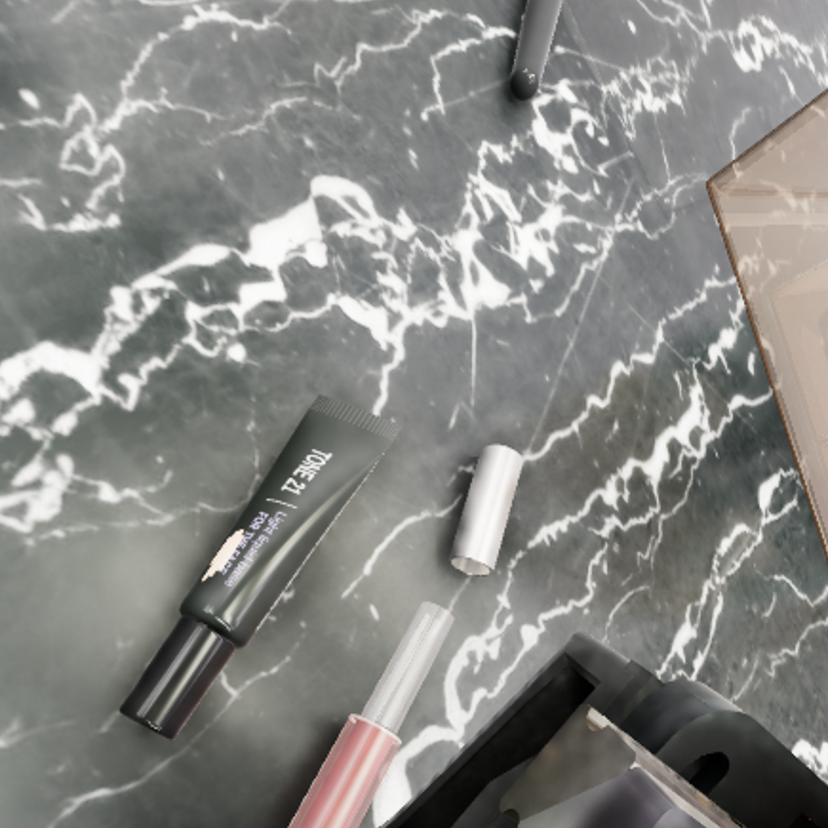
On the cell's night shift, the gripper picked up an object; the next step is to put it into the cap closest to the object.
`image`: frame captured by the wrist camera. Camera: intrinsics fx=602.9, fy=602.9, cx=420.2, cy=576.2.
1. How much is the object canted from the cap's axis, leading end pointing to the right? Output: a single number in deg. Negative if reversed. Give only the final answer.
+11
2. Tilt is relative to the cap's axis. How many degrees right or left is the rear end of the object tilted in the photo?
11° left.
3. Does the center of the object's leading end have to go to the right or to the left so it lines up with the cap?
right
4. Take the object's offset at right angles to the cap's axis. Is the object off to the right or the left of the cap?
It's off to the left.
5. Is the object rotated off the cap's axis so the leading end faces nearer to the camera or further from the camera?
further
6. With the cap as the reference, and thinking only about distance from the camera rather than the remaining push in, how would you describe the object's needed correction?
Further from the camera
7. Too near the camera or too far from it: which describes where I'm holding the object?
Too near the camera.
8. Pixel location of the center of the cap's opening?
[470, 566]
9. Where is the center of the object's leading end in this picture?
[437, 612]
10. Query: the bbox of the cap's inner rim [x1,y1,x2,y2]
[451, 558, 489, 575]
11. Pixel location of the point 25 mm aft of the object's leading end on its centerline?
[396, 689]
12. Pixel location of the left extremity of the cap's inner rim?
[451, 561]
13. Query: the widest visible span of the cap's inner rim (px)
39
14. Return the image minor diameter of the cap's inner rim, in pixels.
14
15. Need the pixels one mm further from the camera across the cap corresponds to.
1.2
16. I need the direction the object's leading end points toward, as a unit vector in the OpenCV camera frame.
[0.45, -0.80, 0.40]
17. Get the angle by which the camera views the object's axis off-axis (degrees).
69
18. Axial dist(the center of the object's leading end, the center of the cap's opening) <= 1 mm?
no
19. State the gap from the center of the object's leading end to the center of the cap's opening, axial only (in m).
0.0183
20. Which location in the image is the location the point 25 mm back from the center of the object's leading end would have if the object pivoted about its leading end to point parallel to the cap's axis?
[412, 697]
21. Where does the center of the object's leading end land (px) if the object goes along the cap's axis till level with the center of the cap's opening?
[454, 554]
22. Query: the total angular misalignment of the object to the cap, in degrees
12
